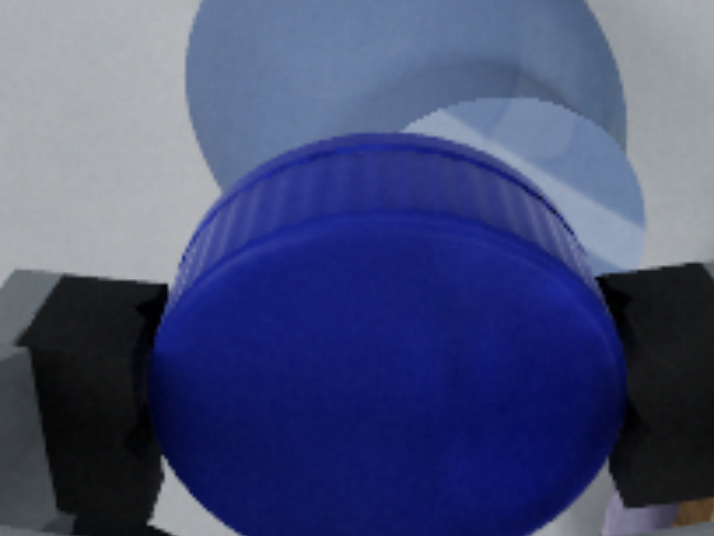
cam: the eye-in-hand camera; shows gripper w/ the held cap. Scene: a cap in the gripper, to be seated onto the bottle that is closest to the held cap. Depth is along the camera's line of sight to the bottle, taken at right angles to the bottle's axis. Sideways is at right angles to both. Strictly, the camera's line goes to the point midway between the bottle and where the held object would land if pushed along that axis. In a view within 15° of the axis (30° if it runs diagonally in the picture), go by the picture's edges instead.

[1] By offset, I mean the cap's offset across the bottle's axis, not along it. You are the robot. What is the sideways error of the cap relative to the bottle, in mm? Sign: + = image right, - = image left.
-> -13.6 mm
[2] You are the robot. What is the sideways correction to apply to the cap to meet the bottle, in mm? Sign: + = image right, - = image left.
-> +13.6 mm
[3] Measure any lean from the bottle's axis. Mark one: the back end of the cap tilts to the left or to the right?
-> left
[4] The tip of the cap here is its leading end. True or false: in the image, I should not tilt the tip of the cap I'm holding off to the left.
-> False
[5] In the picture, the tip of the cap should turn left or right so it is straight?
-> left
